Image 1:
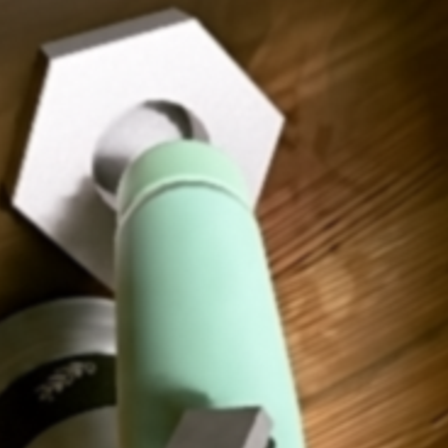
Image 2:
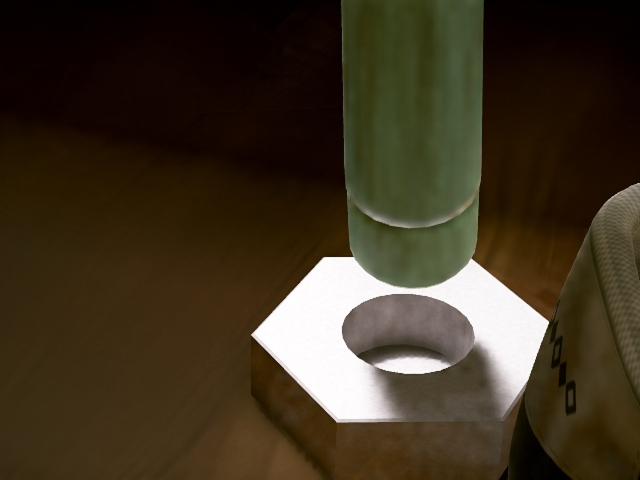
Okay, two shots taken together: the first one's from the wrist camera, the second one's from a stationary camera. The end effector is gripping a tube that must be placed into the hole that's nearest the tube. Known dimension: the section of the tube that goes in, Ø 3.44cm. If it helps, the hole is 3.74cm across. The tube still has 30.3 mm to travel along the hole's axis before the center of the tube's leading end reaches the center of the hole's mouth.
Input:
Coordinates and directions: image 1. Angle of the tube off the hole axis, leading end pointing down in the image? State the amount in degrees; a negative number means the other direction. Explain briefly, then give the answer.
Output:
Leading end at (181,195)
50 mm back along its center line: (194,301)
If it were straight, that would be at (249,274)
The difference has a component of 22.9 px down in the image
At about 4.07 px/mm, that's 22.9 / 4.07 = 5.6 mm
Its tail end leans asin(5.6 / 50) = 6° that way, so its leading end points up in the image
Answer: -6

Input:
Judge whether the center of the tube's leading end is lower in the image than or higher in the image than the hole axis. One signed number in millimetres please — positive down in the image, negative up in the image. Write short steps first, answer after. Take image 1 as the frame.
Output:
Leading end at (181,195), hole at (152,160)
Gap along the axis ≈ 30.3 mm
Pushed straight in, it lands at (151,159)
Its miss has a component of 0.8 px up in the image
Scale that way ≈ 3.16 px/mm
Offset = 0.8 / 3.16 = 0.3 mm
Answer: -0.3

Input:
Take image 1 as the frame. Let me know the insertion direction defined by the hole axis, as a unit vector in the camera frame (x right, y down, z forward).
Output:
[-0.28, -0.26, 0.92]

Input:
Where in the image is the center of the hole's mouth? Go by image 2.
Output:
(408,332)

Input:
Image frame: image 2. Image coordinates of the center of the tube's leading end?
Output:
(412,243)

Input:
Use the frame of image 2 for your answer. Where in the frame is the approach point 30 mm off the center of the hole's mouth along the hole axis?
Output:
(414,244)

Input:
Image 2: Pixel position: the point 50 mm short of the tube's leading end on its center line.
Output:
(412,112)

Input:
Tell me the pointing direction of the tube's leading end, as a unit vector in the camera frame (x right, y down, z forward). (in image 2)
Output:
[0.04, 0.66, 0.75]

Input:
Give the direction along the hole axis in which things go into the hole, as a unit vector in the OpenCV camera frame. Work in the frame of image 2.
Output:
[-0.03, 0.83, 0.56]

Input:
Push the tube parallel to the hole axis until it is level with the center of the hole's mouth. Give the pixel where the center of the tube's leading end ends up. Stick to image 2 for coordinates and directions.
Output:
(406,332)

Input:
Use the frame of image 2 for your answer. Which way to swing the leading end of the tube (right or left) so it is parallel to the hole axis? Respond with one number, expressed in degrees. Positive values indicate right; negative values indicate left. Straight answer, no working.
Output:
-3

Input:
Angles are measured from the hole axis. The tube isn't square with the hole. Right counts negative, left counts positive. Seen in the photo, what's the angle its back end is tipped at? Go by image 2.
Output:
3°
